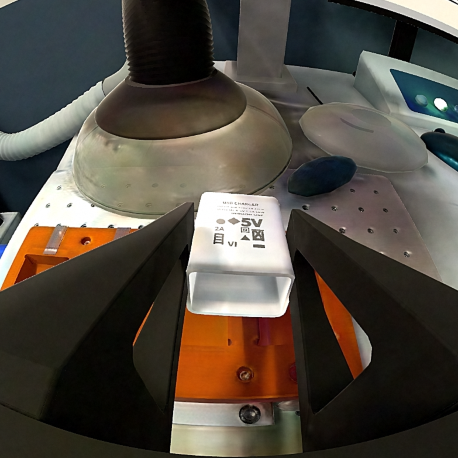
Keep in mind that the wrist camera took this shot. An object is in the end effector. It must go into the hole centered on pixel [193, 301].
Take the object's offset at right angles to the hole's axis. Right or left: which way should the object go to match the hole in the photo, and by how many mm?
Left, 20.6 mm
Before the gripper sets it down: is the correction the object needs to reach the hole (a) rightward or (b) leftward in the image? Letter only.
b
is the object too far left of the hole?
no
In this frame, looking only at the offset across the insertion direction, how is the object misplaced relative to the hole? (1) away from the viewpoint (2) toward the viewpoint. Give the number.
2
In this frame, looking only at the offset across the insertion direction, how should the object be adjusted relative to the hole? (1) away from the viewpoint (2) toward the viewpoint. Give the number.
1
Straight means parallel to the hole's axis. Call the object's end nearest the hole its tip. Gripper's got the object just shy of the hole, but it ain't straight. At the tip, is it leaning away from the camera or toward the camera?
Toward
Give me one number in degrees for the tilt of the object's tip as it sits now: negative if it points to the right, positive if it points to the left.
+4.1°
